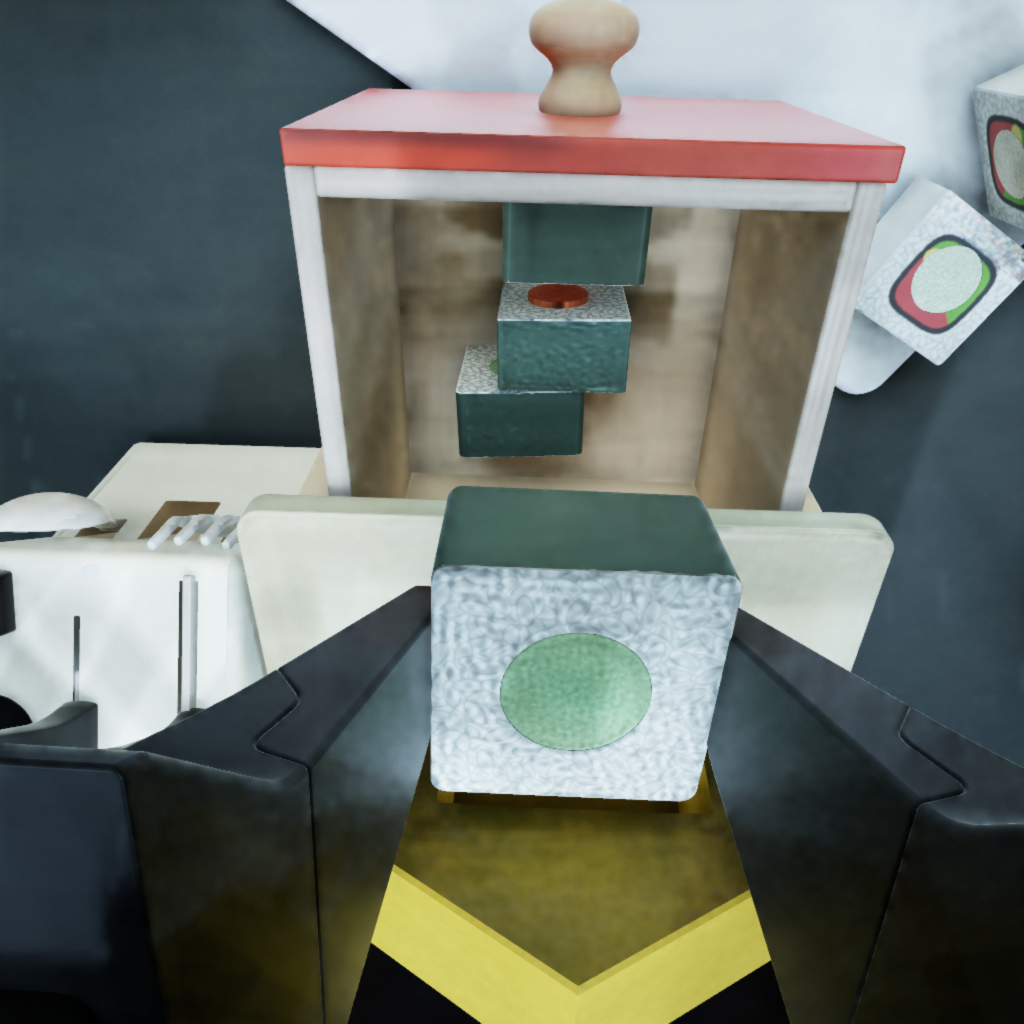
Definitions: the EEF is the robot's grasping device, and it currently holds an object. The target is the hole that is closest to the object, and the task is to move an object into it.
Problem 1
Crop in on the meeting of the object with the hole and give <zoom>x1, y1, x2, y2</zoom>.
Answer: <zoom>330, 460, 860, 990</zoom>
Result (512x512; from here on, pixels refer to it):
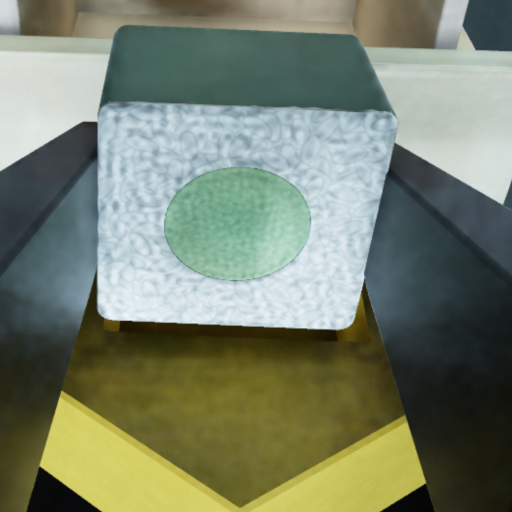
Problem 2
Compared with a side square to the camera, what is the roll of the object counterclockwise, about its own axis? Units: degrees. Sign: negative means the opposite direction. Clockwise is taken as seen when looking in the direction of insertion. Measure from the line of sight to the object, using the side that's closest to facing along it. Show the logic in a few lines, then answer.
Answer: Across its leading end, its midline runs from [106, 267] to [337, 277]
Square to the camera, that would run from [108, 259] to [339, 285]
So it's rolled about 6° counterclockwise
Final answer: +6
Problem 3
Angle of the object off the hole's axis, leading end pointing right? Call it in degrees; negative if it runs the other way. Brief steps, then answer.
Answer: Leading end at [222, 272]
30 mm back along its center line: [236, 107]
If it were straight, that would be at [232, 122]
The difference has a component of 3.1 px right
At about 7.4 px/mm, that's 3.1 / 7.4 = 0.4 mm
Its back end leans asin(0.4 / 30) = 1° that way, so its leading end points left
Final answer: -1
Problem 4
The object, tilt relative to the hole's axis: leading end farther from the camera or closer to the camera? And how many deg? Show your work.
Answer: If it were straight, the object would be seen about 40° from end-on
It's seen about 47° from end-on
Its back end leans 47 - 40 = 7° farther from the camera, so its leading end points closer to the camera
Final answer: Closer, 7 degrees
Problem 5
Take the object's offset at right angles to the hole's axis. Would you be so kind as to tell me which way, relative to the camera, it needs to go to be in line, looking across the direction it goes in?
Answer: Away from the camera
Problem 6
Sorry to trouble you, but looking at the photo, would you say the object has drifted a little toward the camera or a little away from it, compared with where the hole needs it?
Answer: toward
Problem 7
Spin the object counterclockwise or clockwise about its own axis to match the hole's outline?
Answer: Clockwise
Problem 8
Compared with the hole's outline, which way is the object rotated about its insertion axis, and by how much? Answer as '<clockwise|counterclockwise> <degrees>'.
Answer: counterclockwise 2
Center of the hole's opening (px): [234, 268]
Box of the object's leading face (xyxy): [99, 222, 351, 332]
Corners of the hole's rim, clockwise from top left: [121, 205], [346, 215], [371, 344], [102, 331]
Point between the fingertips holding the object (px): [218, 163]
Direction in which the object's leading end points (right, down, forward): [-0.04, 0.89, 0.45]
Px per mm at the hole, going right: 6.1
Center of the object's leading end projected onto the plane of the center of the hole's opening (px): [221, 293]
